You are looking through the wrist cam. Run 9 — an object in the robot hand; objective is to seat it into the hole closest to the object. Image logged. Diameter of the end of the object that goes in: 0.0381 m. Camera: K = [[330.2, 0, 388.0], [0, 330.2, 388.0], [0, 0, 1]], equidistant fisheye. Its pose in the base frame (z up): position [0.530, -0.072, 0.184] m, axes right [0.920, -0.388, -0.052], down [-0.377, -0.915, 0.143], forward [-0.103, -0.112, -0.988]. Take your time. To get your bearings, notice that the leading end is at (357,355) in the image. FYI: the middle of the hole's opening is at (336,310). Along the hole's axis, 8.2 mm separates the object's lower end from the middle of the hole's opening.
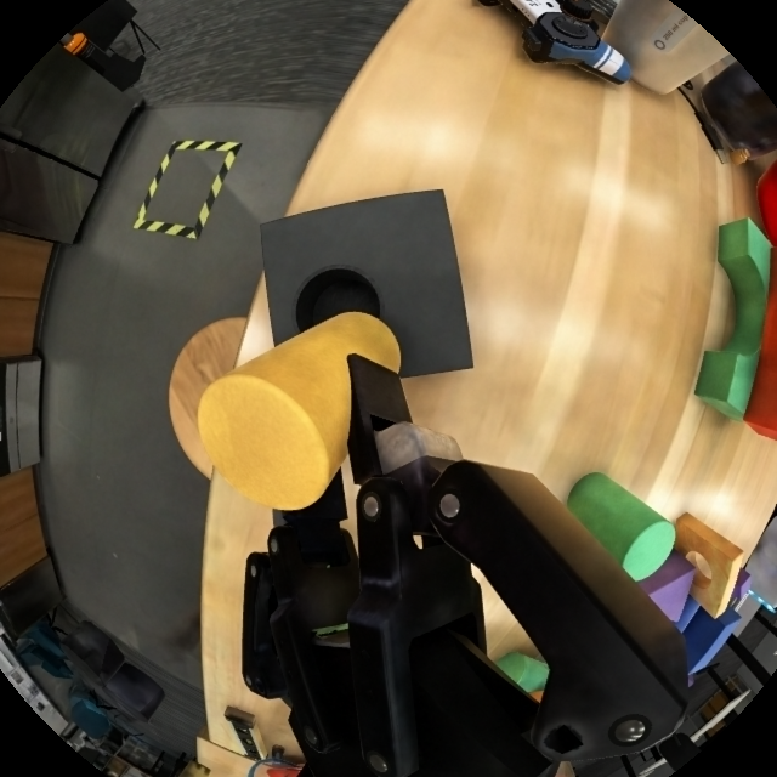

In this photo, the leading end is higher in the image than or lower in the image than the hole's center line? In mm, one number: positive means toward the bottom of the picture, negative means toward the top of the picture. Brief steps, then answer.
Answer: Leading end at (357,355), hole at (336,310)
Gap along the axis ≈ 8.2 mm
Pushed straight in, it lands at (359,354)
Its miss has a component of 44.5 px toward the bottom of the picture
Scale that way ≈ 2.23 px/mm
Offset = 44.5 / 2.23 = 20.0 mm
Final answer: 20.0

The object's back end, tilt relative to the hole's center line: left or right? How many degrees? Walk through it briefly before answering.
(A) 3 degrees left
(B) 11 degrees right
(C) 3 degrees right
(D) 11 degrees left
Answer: Leading end at (357,355)
50 mm back along its center line: (301,407)
If it were straight, that would be at (330,363)
The difference has a component of 32.4 px left
At about 3.41 px/mm, that's 32.4 / 3.41 = 9.5 mm
Its back end leans asin(9.5 / 50) = 11° that way, so its leading end points right
Final answer: D

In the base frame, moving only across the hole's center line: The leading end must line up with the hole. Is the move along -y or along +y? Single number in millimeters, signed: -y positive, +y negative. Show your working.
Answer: Move right ≈ -10.4 mm, along [0.92, -0.39, 0.00]
Move toward the bottom of the picture ≈ -19.9 mm, along [-0.39, -0.92, 0.00]
y: -10.4 × -0.39 + -19.9 × -0.92 = 22.4 mm
Final answer: -22.4

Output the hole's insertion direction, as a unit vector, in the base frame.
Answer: [0.00, 0.00, -1.00]

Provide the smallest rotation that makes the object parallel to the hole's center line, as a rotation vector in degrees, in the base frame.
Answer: [-9, 16, 0]

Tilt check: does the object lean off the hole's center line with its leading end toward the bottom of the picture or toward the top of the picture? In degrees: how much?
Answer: Up, 15 degrees

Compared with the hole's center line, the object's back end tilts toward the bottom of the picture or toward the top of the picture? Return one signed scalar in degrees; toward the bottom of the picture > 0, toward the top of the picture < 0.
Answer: 15

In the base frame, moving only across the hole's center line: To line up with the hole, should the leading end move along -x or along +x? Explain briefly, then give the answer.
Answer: Move right ≈ -10.4 mm, along [0.92, -0.39, 0.00]
Move toward the bottom of the picture ≈ -19.9 mm, along [-0.39, -0.92, 0.00]
x: -10.4 × 0.92 + -19.9 × -0.39 = -1.8 mm
Final answer: -x

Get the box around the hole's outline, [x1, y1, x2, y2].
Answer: [295, 268, 380, 353]

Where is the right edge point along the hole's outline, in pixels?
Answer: (380,309)

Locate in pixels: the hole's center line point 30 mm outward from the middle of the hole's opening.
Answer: (319,303)

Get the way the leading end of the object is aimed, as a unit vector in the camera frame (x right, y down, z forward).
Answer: [0.24, -0.38, 0.89]

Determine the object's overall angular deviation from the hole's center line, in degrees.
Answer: 18 degrees
